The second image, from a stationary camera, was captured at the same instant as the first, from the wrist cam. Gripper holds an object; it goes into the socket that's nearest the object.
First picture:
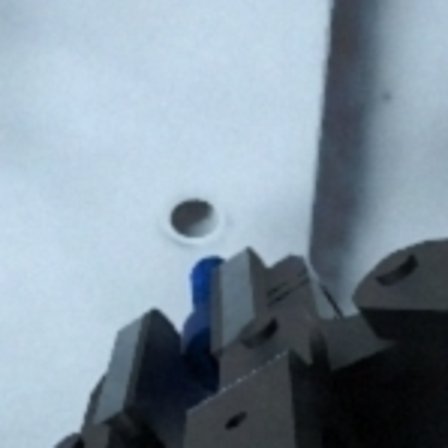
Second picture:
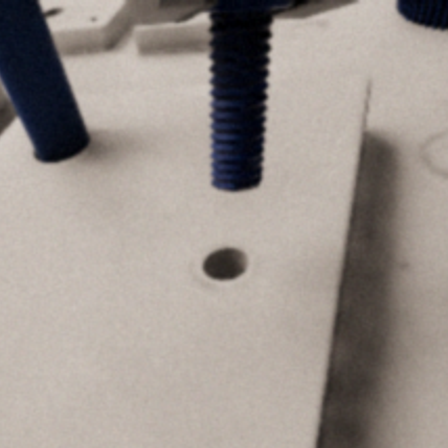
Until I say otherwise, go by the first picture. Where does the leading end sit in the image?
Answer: [213, 277]
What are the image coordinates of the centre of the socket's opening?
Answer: [194, 219]
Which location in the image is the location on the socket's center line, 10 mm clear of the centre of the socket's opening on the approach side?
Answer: [194, 254]
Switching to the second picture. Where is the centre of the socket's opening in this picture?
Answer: [225, 263]
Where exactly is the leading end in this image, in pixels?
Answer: [236, 183]
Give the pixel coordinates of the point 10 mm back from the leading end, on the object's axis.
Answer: [238, 107]
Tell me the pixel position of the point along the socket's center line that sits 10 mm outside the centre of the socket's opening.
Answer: [220, 218]
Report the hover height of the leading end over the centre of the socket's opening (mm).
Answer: 16 mm
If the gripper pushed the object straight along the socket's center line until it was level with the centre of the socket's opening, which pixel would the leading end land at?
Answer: [243, 264]
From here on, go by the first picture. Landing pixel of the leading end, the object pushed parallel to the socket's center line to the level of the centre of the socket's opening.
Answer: [213, 219]
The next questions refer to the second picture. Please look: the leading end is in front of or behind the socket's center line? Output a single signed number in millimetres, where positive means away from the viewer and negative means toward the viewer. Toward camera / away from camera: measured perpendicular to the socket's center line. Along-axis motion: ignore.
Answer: -1
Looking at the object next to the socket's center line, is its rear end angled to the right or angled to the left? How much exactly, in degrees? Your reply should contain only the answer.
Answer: right, 7°
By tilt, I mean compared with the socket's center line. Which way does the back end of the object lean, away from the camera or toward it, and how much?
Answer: Away from the camera, 13 degrees.
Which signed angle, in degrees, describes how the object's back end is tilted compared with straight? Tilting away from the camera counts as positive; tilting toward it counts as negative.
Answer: +13°
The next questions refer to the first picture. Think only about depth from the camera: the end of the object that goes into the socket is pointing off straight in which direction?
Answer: Away from the camera
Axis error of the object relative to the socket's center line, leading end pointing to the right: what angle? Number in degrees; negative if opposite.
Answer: -3
